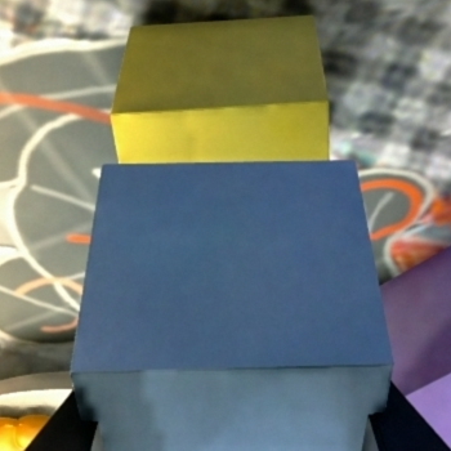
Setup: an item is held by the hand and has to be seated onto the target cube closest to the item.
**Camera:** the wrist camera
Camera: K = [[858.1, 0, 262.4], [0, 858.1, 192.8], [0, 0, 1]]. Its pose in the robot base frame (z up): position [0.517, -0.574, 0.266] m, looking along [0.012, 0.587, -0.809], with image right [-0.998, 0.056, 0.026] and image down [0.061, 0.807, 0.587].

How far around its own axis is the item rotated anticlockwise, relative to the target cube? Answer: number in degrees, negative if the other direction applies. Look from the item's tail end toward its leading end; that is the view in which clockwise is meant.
-4
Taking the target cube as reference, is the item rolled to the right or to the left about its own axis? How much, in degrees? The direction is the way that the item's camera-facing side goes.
4° right
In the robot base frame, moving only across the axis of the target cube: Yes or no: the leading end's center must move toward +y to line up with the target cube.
yes
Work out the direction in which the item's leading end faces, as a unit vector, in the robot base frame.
[0.01, -0.10, -0.99]
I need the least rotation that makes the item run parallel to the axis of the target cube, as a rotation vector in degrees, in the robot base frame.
[6, 1, 0]
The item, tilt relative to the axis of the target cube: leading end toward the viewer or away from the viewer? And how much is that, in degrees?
6° toward
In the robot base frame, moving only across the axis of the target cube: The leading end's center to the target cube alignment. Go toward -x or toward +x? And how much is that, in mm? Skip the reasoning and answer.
1.9 mm +x
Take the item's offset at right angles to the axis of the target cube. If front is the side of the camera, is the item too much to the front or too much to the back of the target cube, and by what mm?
Too much to the front, 9.3 mm.
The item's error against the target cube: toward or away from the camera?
Toward
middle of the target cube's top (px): [227, 194]
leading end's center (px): [230, 251]
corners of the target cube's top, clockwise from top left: [107, 113], [330, 99], [332, 265], [138, 276]
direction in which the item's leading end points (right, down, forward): [-0.04, -0.67, 0.74]
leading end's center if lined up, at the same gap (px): [226, 278]
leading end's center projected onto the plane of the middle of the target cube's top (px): [231, 168]
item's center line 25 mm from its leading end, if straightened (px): [230, 320]
